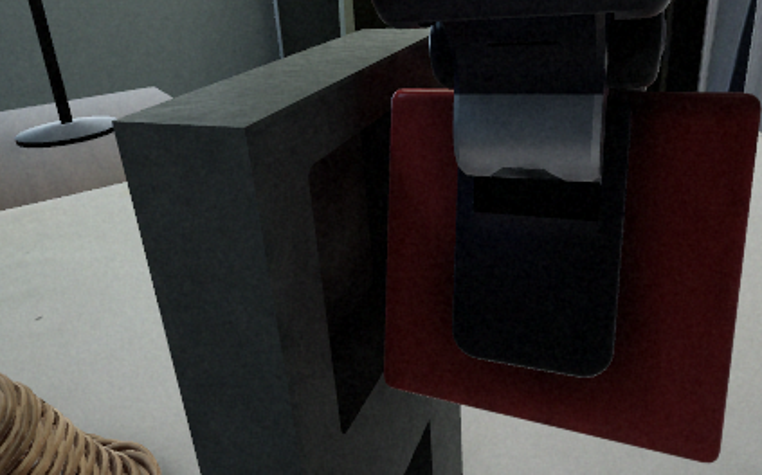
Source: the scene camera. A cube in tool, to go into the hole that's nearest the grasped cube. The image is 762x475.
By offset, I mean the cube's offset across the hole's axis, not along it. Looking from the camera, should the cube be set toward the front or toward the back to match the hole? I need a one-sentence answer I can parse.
It should be set toward the front.
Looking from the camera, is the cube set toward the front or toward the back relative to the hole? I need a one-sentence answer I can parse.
It is set toward the back.
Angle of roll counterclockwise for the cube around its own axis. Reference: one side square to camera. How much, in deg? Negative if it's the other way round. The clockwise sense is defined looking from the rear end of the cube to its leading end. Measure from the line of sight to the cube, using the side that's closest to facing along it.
12
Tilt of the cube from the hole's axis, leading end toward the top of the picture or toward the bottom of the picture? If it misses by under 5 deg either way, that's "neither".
neither
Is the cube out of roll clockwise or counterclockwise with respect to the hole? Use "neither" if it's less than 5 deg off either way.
Clockwise
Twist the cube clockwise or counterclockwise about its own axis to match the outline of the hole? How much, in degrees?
15 deg counterclockwise
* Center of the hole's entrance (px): (386, 245)
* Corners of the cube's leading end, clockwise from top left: (388, 88), (471, 93), (461, 301), (380, 388)
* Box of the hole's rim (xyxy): [307, 87, 433, 439]
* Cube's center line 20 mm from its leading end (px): (536, 229)
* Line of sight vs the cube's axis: 72 deg
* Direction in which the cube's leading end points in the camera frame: [-0.90, -0.08, 0.42]
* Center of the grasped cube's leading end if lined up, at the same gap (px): (419, 250)
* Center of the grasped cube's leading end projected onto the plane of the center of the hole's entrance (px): (400, 214)
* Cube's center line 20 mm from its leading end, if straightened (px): (536, 229)
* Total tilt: 0 deg
